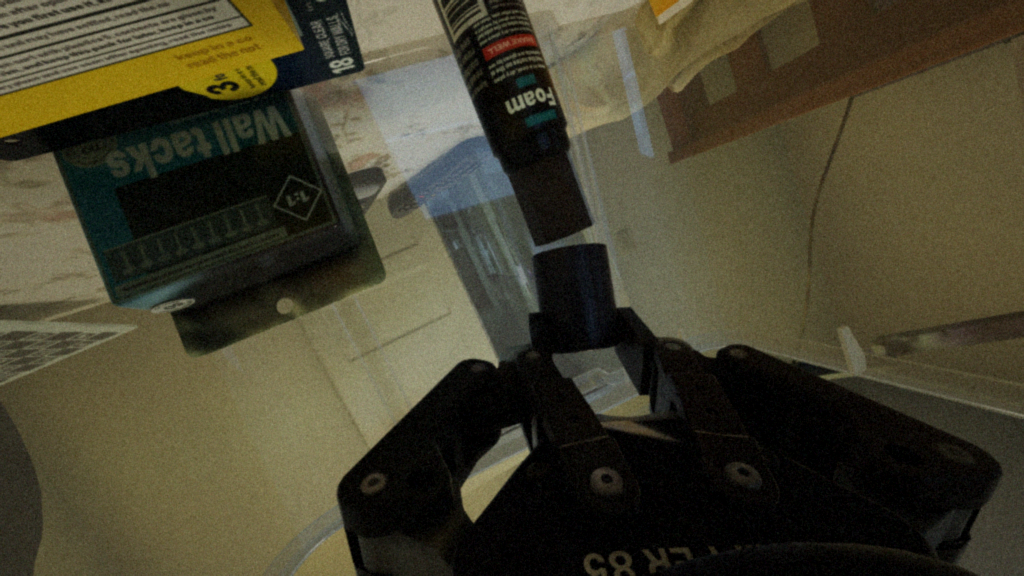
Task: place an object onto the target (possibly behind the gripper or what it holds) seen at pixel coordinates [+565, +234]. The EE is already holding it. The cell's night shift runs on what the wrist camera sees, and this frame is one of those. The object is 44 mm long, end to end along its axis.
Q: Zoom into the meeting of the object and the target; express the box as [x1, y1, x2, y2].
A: [470, 180, 680, 390]
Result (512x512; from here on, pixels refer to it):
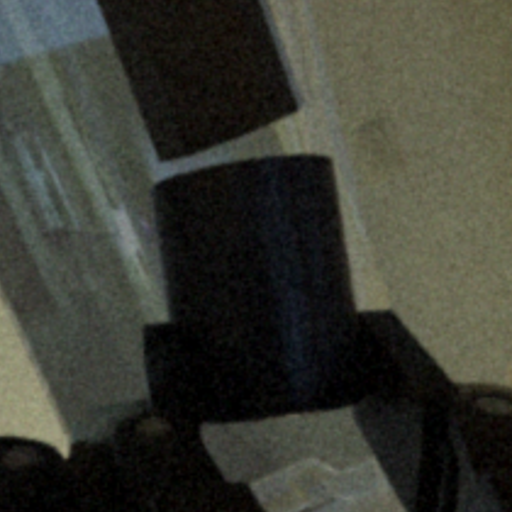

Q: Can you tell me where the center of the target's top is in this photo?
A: (232, 133)

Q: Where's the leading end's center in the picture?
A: (239, 176)

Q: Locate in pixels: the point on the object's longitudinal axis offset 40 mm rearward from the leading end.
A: (272, 389)

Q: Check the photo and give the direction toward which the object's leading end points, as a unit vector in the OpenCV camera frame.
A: [-0.14, -0.99, 0.08]

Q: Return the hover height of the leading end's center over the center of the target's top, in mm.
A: 8.0 mm

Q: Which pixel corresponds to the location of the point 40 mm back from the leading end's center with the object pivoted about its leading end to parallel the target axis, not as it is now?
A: (312, 367)

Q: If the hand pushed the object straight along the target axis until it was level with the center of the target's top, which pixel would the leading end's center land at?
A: (224, 136)

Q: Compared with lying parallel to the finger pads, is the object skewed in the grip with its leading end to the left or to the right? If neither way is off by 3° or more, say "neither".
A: left

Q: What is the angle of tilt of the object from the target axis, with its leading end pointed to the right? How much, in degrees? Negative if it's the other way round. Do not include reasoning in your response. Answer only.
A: +12

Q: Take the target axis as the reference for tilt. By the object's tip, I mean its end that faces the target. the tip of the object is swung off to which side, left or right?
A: right

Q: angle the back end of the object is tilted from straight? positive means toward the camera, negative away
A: +16°

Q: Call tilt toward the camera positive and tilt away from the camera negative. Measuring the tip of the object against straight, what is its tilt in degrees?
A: -16°

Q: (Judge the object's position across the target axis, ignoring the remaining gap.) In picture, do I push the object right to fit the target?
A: Yes

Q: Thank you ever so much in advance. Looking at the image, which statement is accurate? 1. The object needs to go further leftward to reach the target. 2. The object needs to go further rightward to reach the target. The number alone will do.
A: 2

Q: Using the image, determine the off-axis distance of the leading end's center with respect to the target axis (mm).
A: 1.6 mm
